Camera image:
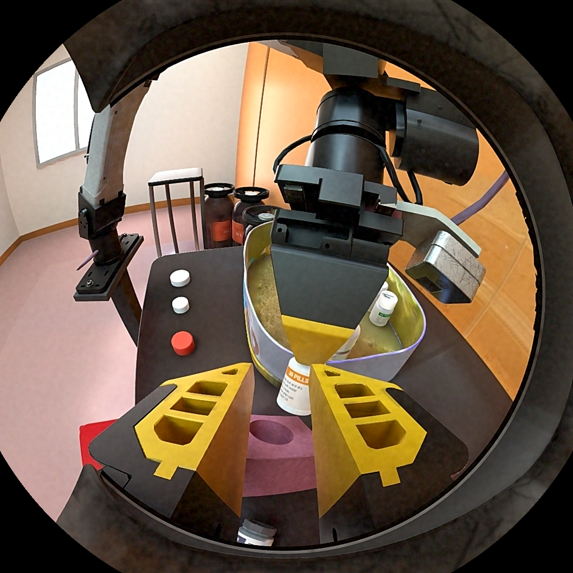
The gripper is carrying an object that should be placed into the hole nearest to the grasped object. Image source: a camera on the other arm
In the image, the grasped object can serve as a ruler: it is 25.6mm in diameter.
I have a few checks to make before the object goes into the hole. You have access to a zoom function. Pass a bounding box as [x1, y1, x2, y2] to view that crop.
[220, 340, 340, 460]
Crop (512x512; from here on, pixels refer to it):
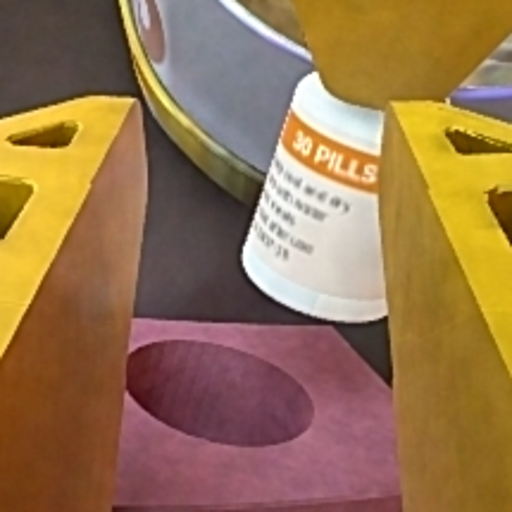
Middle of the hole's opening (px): (218, 389)
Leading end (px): (318, 282)
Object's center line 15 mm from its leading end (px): (348, 200)
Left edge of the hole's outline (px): (124, 359)
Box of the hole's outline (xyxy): [121, 339, 314, 446]
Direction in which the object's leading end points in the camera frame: [-0.29, 0.96, -0.03]
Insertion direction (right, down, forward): [-0.26, 0.96, -0.09]
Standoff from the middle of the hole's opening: 0.020 m
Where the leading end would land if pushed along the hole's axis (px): (285, 385)
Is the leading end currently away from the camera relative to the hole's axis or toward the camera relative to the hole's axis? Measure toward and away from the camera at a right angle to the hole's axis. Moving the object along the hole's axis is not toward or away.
Away
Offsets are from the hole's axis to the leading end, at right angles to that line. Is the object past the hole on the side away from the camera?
Yes
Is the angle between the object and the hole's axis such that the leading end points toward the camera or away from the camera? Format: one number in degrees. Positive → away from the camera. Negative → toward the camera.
3.2
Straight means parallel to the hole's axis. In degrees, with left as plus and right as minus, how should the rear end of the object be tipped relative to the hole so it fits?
+2.2°
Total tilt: 3.9°
